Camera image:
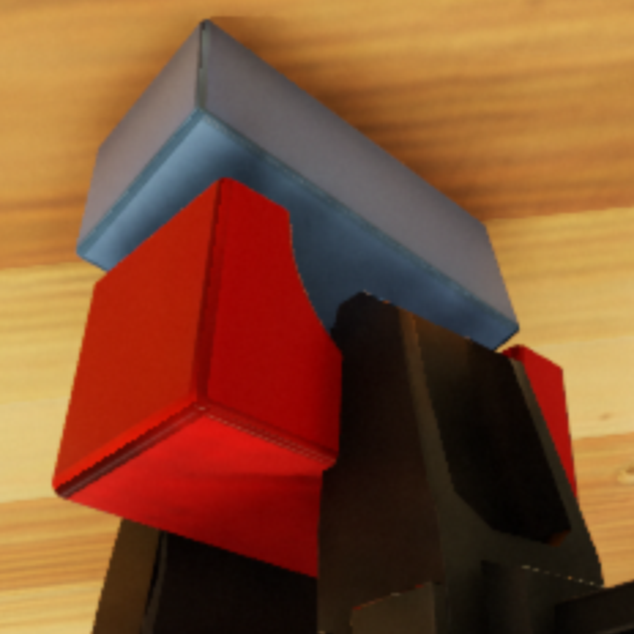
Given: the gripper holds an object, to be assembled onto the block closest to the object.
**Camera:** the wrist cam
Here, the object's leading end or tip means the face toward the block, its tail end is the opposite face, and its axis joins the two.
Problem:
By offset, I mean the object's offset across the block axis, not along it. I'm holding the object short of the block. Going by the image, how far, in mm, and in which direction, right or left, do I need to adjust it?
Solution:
3.8 mm, left
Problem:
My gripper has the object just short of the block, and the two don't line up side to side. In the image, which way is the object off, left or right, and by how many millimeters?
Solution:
Right, 3.8 mm
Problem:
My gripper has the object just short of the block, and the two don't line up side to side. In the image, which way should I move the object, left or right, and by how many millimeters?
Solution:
Left, 3.8 mm
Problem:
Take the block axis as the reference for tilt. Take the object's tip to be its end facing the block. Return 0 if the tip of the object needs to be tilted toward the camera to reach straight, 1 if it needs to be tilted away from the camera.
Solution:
1
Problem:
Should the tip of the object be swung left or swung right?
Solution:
It should be swung left.
